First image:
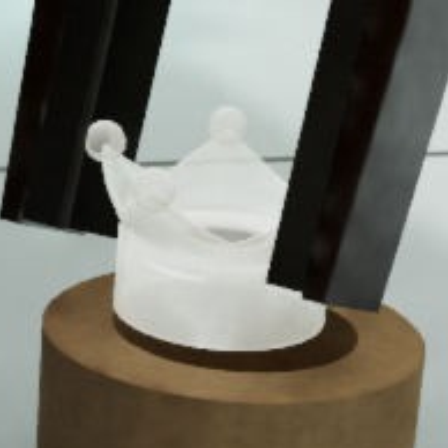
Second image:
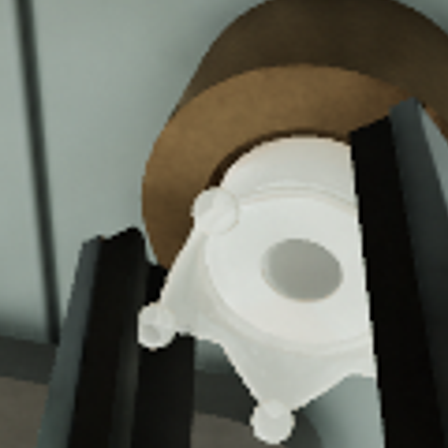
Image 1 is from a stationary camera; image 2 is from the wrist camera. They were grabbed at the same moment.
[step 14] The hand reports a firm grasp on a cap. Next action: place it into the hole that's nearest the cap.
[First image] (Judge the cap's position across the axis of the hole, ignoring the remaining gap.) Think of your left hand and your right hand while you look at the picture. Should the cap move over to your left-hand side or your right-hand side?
It should move over to the right-hand side.
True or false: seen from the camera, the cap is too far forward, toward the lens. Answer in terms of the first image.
True
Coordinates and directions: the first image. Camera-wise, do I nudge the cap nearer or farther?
farther
